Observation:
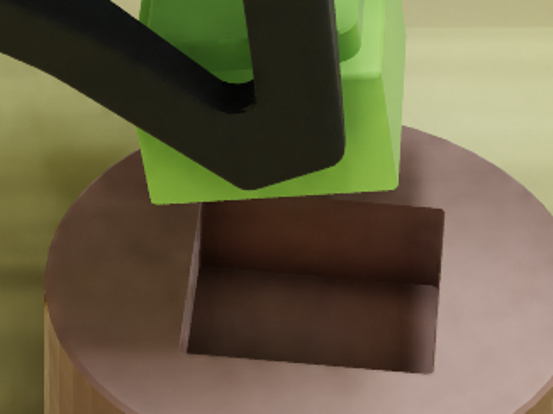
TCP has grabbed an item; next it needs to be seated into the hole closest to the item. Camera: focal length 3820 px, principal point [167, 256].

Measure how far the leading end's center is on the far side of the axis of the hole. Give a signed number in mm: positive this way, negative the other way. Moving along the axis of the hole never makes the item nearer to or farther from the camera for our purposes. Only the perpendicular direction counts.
0.3
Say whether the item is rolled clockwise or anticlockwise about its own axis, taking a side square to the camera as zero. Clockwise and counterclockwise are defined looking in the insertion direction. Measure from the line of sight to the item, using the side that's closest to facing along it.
Clockwise
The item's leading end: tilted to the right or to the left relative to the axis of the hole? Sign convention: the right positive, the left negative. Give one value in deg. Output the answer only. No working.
10
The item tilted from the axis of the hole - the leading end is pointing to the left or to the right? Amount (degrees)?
Right, 10°
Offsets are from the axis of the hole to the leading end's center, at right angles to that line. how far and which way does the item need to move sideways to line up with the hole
5.7 mm right
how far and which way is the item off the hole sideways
5.7 mm left
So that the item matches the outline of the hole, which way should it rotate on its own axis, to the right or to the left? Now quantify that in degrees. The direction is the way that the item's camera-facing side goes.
Left, 1°
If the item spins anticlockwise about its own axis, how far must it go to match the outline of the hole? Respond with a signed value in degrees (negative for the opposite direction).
-1
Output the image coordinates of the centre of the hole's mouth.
[314, 279]
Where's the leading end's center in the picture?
[281, 118]
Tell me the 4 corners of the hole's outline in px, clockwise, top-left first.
[202, 188], [445, 208], [433, 375], [178, 352]
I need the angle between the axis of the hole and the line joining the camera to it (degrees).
48°
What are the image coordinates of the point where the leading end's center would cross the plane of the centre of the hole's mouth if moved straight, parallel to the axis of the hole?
[272, 274]
